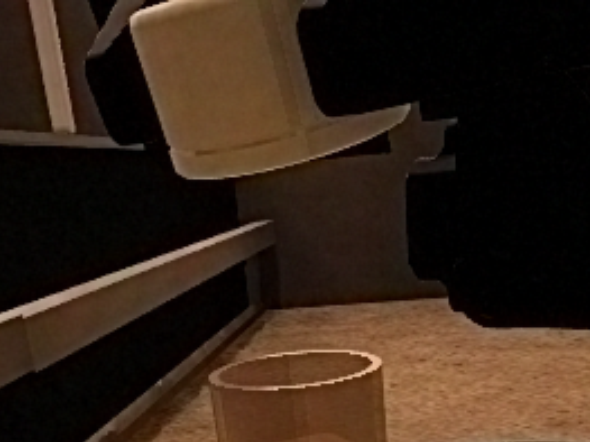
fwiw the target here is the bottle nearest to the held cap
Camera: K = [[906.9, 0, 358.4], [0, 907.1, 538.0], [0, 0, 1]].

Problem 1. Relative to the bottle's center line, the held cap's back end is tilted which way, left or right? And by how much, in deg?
9° left
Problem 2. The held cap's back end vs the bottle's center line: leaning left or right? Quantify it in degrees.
9° left
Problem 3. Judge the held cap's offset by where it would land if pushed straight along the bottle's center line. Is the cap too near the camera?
No
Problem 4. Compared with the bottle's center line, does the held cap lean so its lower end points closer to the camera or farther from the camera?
Farther
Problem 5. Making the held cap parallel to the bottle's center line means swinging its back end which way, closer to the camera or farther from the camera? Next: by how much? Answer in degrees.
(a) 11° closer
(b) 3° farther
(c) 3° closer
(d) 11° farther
d
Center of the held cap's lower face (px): [292, 141]
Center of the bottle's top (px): [295, 367]
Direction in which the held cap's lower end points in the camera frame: [0.23, 0.81, 0.54]
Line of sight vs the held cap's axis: 81°
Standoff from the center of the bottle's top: 29.7 mm
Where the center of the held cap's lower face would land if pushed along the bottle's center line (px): [314, 361]
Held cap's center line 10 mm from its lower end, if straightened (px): [284, 57]
